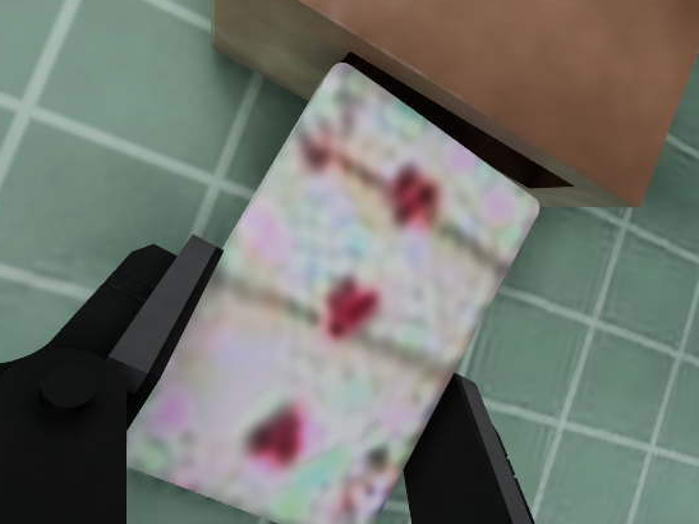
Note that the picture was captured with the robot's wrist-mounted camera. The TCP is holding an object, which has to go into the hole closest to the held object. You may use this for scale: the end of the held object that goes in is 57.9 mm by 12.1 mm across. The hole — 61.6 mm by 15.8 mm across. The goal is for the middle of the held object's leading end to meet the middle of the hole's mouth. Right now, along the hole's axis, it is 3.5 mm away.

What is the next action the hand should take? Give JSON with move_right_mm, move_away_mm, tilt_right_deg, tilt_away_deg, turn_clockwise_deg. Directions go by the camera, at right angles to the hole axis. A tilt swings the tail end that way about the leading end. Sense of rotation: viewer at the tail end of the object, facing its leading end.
{"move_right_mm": 3.0, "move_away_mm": 1.7, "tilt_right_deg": 6, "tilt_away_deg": 0, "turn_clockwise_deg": 2}

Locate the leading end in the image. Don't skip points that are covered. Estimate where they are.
(437, 137)

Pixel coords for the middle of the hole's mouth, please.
(454, 130)

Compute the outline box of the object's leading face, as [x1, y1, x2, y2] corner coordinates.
[328, 57, 543, 199]

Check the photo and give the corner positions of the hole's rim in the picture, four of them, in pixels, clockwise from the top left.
(350, 51), (575, 186), (529, 188), (330, 73)

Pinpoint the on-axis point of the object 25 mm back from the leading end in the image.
(384, 231)

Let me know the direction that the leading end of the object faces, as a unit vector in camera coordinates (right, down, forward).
[0.50, -0.87, 0.08]

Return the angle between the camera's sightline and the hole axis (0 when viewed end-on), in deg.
69.2

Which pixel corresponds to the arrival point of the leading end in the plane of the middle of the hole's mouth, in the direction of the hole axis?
(442, 123)
